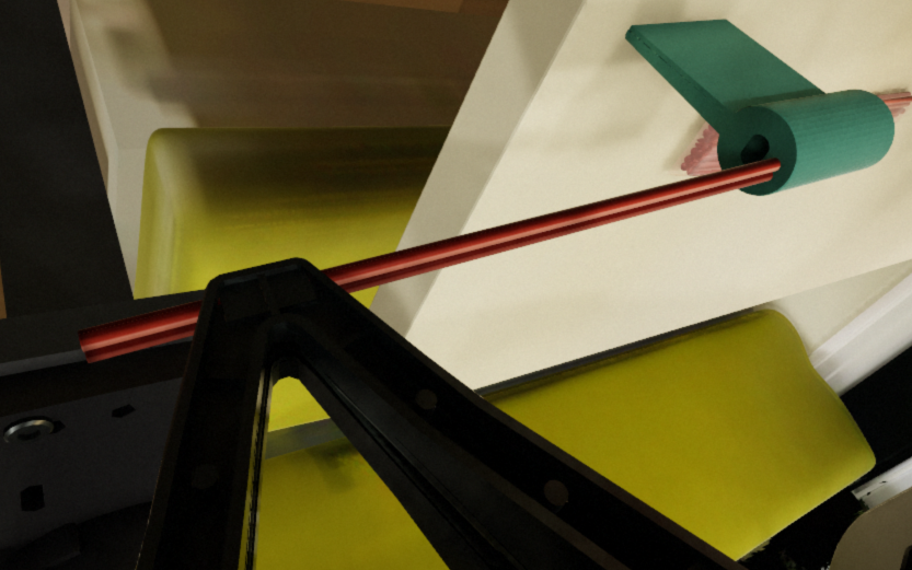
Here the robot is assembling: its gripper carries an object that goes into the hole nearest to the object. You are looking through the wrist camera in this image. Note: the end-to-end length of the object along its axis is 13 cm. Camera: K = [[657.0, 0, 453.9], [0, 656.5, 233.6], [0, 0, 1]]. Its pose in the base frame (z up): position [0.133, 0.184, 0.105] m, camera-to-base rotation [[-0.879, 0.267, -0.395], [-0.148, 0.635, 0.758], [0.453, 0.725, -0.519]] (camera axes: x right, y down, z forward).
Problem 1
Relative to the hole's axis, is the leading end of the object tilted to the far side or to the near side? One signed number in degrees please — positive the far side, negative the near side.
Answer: -3
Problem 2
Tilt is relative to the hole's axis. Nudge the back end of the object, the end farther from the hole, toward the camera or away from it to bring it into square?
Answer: Toward the camera
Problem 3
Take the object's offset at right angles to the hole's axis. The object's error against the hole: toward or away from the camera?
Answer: Toward
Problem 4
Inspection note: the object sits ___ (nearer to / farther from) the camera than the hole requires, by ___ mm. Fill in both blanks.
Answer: Nearer to, 4.1 mm
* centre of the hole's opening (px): (754, 151)
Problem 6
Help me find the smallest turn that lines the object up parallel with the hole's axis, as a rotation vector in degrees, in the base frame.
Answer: [0, -1, -3]
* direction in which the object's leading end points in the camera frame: [0.88, -0.22, 0.42]
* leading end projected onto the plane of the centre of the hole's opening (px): (776, 168)
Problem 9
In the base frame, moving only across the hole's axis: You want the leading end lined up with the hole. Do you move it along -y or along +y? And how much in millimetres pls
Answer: +y, 0.7 mm
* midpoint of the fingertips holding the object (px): (271, 293)
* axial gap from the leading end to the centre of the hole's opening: 1.8 mm
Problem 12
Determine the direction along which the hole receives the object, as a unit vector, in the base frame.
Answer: [-0.99, 0.10, 0.00]
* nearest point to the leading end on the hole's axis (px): (749, 152)
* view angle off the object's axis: 39°
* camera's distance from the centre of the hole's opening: 15.9 cm
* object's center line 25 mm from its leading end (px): (683, 191)
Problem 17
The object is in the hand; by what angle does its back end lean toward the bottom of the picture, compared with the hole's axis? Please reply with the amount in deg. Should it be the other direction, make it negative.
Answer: 1
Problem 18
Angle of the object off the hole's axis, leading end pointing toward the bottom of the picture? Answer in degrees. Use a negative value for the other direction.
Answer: -1
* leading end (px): (770, 169)
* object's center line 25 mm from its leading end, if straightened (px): (689, 188)
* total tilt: 3°
